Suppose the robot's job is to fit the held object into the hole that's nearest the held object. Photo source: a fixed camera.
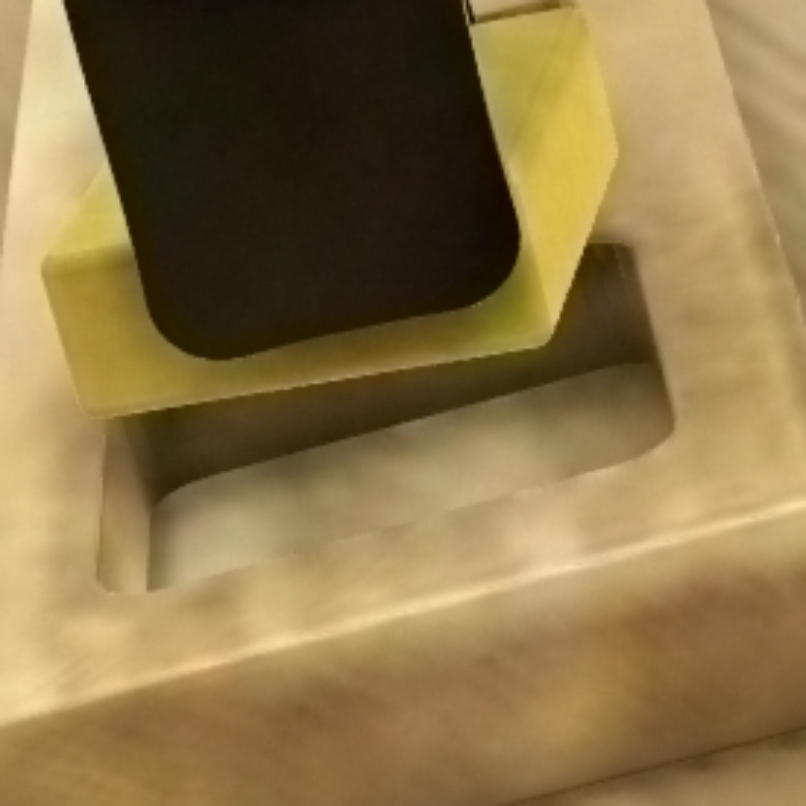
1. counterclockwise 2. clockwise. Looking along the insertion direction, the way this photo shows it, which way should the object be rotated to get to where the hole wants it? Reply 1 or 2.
1
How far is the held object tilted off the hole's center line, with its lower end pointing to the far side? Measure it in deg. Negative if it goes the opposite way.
-2
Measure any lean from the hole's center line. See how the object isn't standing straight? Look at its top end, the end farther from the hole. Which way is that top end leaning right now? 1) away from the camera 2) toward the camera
1
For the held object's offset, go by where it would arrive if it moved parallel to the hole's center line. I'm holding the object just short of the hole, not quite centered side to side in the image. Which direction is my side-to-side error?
Rightward.
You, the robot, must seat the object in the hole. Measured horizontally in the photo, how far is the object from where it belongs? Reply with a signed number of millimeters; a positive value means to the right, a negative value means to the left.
+1.3 mm
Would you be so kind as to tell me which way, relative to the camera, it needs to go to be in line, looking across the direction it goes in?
Toward the camera
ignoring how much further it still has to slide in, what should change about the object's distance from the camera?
make it closer
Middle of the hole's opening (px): (375, 407)
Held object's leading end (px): (360, 289)
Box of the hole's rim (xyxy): [93, 226, 681, 605]
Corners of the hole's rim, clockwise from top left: (108, 374), (632, 226), (681, 446), (93, 605)
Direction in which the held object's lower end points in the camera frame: [0.27, 0.90, 0.34]
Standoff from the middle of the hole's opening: 7.6 mm
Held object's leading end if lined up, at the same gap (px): (341, 300)
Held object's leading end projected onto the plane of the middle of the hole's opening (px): (394, 396)
